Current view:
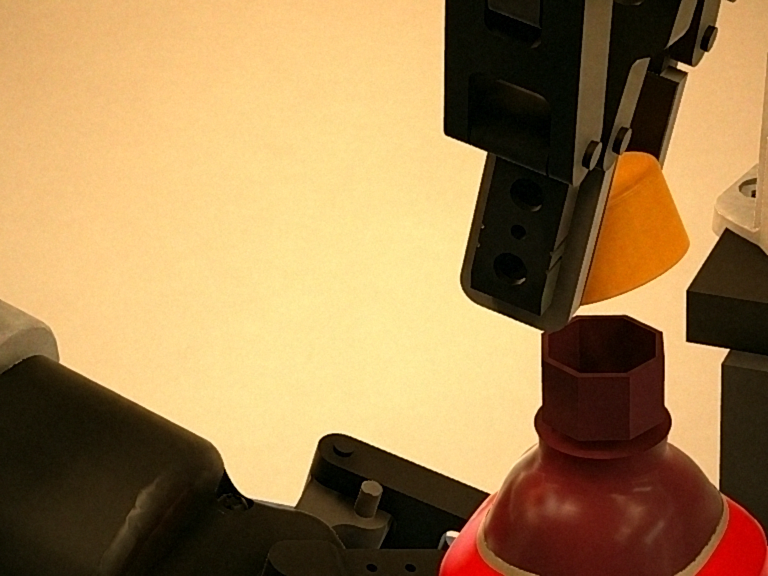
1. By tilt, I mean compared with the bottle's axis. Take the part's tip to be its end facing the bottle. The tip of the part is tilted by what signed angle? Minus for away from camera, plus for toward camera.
+9°
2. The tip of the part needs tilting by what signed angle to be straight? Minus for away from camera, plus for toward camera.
-9°
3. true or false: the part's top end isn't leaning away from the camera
false
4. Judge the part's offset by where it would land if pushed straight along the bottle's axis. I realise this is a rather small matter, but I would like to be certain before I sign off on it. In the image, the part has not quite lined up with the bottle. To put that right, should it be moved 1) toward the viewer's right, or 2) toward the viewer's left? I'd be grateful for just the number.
2
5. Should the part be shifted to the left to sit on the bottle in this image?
Yes
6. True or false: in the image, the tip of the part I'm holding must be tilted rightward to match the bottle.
False
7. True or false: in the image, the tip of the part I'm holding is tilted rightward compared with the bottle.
True
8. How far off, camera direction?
1 mm too close to the camera.
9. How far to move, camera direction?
1 mm away from the camera.
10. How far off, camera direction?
1 mm too close to the camera.
